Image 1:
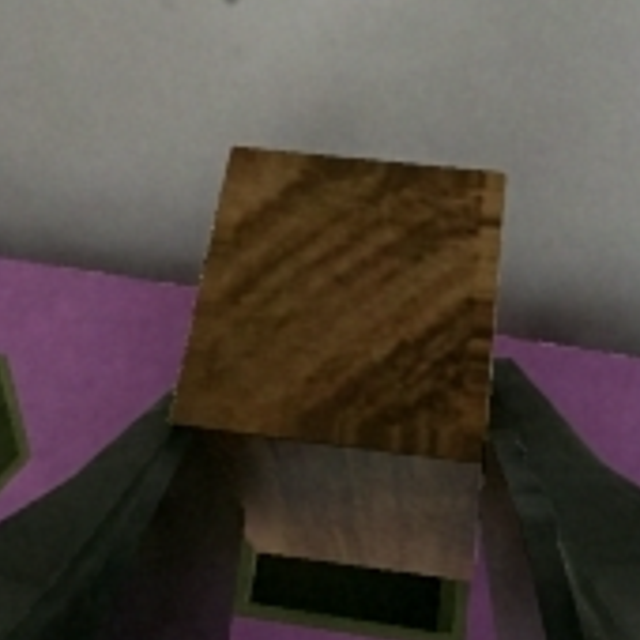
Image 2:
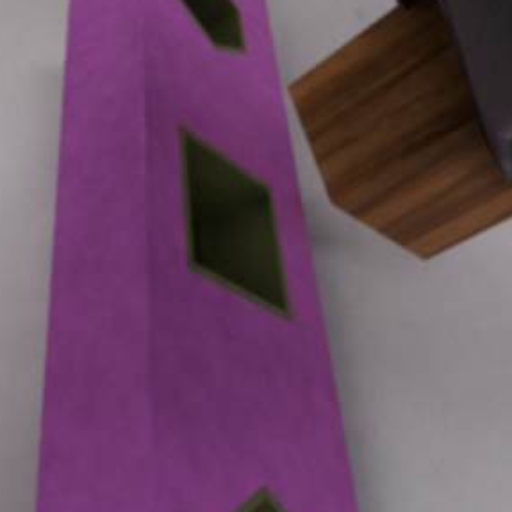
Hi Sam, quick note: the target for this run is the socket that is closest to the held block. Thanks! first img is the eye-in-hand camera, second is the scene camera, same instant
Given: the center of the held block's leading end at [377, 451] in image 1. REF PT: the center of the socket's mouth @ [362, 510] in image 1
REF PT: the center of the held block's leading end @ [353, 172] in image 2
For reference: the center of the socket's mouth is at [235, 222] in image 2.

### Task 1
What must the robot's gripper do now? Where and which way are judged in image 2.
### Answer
Swing the held block's tail end 9° toward the bottom of the picture, pivoting on its leading end. Then guide it straight in.
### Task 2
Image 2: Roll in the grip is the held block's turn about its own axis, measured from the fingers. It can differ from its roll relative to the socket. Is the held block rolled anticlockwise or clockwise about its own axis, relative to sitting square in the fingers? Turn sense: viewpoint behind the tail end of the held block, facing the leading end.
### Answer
clockwise
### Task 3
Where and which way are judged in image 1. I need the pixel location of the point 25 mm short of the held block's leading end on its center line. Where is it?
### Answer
[366, 395]
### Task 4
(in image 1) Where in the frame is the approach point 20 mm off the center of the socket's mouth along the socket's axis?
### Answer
[374, 469]
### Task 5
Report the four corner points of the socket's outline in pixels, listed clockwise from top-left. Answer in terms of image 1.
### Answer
[281, 397], [468, 426], [452, 635], [245, 602]
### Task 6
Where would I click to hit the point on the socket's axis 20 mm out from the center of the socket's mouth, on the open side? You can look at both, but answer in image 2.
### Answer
[320, 186]
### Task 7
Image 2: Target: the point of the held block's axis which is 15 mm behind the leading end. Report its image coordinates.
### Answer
[427, 127]
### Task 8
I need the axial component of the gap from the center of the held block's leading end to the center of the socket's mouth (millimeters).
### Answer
27
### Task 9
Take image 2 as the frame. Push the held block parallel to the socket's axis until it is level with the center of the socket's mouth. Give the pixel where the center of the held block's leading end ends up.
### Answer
[235, 221]
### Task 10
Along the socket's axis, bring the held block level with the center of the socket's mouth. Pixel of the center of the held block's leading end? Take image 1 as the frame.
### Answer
[360, 507]
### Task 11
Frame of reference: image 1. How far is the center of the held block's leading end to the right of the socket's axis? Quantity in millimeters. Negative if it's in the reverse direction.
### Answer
0
